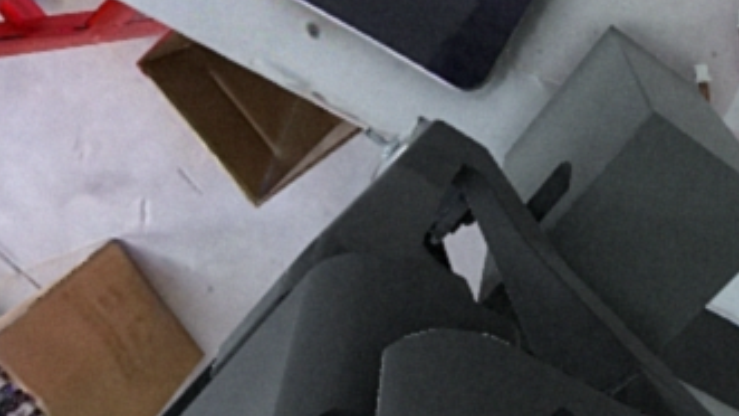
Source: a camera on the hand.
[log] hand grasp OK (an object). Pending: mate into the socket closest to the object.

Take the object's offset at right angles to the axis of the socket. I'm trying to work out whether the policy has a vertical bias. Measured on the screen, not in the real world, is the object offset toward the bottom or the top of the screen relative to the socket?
Bottom
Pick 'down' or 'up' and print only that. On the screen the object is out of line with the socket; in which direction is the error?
down
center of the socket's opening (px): [539, 203]
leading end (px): [477, 211]
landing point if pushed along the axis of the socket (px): [515, 238]
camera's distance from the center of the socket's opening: 15.1 cm
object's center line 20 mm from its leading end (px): [404, 158]
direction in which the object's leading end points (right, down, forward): [0.79, 0.60, 0.12]
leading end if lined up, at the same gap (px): [502, 176]
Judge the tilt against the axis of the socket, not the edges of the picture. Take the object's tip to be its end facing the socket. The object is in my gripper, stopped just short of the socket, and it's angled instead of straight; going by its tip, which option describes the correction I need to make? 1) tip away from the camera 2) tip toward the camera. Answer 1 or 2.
2
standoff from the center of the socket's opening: 10 mm
